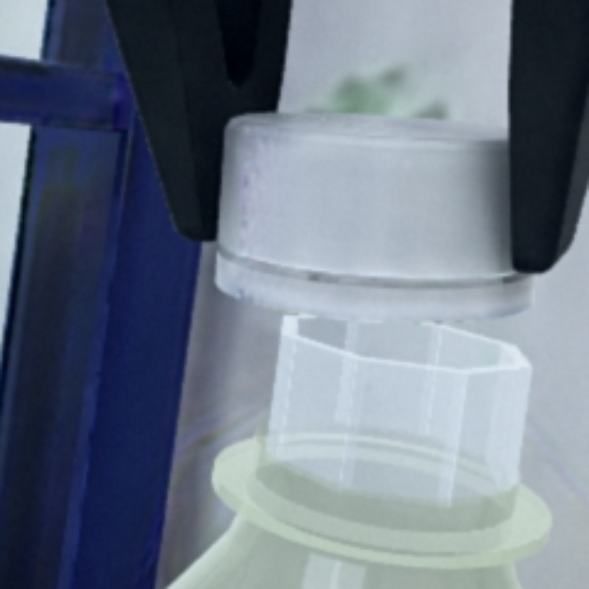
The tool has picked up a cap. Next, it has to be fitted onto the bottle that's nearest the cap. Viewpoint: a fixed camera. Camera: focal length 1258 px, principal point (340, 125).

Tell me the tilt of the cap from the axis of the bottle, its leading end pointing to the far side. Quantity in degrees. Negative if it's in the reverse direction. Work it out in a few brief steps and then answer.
If it were straight, the cap would be seen about 82° from end-on
It's seen about 79° from end-on
Its rear end leans 82 - 79 = 3° to the near side, so its leading end points to the far side
Final answer: +3
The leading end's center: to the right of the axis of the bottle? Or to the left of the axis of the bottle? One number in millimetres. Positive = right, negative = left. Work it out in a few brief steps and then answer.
Leading end at (374, 286), bottle at (402, 340)
Gap along the axis ≈ 4.0 mm
Pushed straight on, it lands at (368, 327)
Its miss has a component of 34.8 px left
Scale that way ≈ 10.44 px/mm
Offset = 34.8 / 10.44 = 3.3 mm
Final answer: -3.3
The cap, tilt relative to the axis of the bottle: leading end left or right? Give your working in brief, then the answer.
Leading end at (374, 286)
10 mm back along its center line: (380, 185)
If it were straight, that would be at (388, 185)
The difference has a component of 7.6 px left
At about 10.29 px/mm, that's 7.6 / 10.29 = 0.7 mm
Its rear end leans asin(0.7 / 10) = 4° that way, so its leading end points right
Final answer: Right
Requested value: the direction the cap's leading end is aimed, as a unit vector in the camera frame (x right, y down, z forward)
[-0.06, 1.00, 0.07]
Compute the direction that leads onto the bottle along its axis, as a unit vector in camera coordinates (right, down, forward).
[-0.13, 0.99, 0.02]
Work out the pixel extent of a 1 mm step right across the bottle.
10.6
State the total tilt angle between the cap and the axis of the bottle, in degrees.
5 deg
